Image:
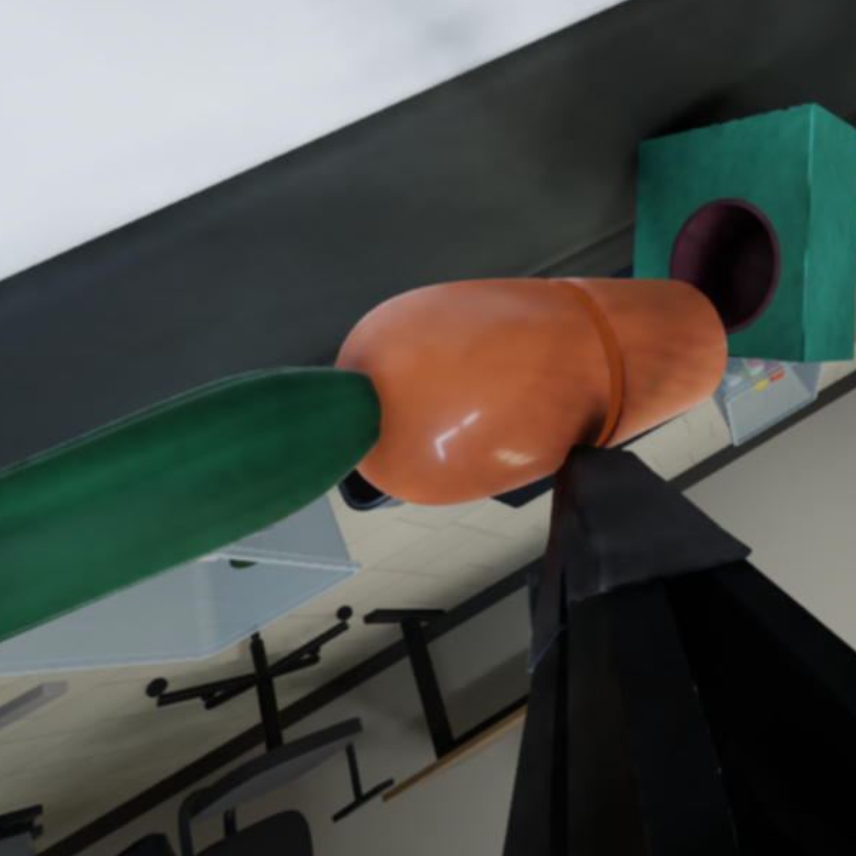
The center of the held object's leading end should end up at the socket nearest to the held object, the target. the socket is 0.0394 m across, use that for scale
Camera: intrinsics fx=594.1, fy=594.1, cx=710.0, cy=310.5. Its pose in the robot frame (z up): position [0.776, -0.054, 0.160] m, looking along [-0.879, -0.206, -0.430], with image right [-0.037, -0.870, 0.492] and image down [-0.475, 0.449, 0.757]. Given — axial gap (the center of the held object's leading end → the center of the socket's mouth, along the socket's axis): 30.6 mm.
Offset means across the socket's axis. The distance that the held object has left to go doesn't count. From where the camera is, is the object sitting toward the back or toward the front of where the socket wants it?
front
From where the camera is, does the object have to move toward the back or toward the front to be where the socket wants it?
back
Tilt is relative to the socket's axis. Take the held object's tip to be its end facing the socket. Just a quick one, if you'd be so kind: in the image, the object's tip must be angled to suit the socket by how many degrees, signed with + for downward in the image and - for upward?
+7.4°
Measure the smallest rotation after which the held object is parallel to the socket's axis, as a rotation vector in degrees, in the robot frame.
[-5, 6, -3]
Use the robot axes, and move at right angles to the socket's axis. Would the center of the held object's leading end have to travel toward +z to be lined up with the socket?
no
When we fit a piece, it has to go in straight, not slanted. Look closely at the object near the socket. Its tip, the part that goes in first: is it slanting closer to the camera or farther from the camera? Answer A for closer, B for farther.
B
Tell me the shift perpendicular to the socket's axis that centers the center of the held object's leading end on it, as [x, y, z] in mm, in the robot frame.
[6.1, -6.5, -23.4]
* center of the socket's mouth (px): (720, 266)
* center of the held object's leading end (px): (672, 344)
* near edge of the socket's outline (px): (774, 268)
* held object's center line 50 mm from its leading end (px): (508, 380)
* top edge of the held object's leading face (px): (672, 277)
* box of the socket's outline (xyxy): [673, 204, 774, 329]
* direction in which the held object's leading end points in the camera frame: [0.58, -0.09, 0.81]
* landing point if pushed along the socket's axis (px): (741, 343)
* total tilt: 8.2°
